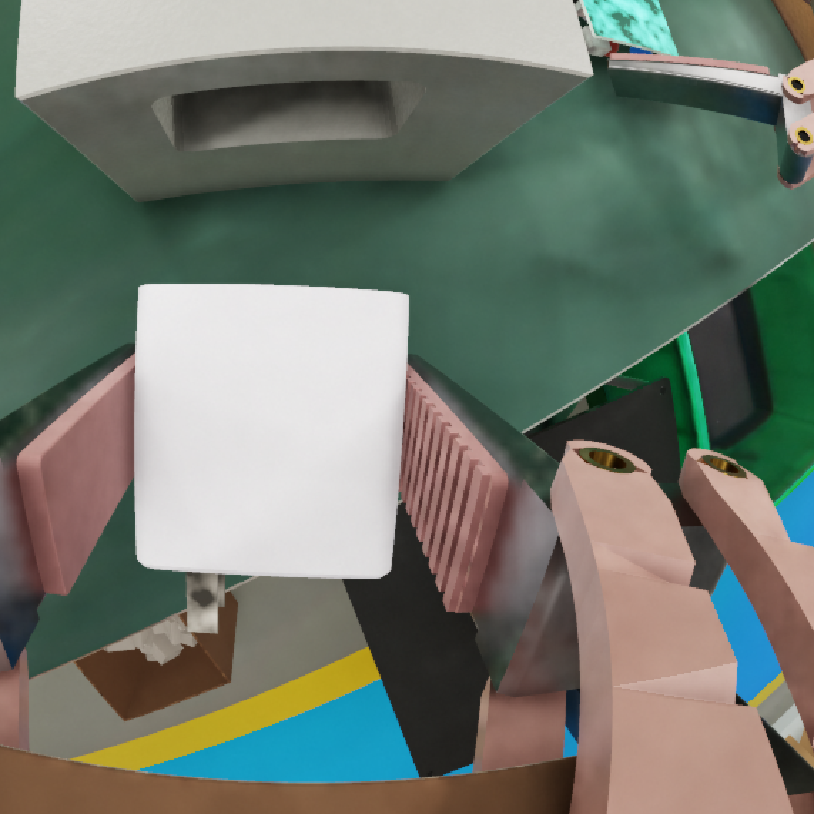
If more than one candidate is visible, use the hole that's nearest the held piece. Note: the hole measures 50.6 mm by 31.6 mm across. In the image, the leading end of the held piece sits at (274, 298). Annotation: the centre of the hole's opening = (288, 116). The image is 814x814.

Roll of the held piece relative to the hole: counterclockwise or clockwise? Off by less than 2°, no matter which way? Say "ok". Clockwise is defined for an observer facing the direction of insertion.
ok
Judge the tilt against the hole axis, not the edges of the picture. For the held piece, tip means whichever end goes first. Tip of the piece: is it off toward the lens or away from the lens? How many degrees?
Away from the lens, 5.8°
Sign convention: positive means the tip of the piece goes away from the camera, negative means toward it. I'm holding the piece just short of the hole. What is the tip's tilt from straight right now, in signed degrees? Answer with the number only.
5.8
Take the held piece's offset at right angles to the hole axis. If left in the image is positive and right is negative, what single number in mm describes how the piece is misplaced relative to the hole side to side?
+6.2 mm
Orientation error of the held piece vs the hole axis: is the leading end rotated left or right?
Right
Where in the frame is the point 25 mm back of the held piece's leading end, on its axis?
(269, 425)
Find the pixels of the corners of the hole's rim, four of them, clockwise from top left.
(146, 99), (432, 82), (393, 138), (177, 153)
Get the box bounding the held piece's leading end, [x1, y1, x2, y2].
[133, 284, 414, 313]
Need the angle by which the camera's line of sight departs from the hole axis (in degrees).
66.6
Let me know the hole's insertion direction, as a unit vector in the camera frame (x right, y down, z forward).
[-0.09, -0.97, -0.24]
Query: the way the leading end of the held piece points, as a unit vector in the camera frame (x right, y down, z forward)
[0.04, -0.99, -0.15]
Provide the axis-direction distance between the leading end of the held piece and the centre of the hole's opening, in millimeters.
38.3
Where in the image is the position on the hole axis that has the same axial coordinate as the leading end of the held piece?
(306, 295)
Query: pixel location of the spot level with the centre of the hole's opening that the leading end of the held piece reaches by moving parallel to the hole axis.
(257, 117)
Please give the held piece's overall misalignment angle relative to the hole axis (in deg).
9.2
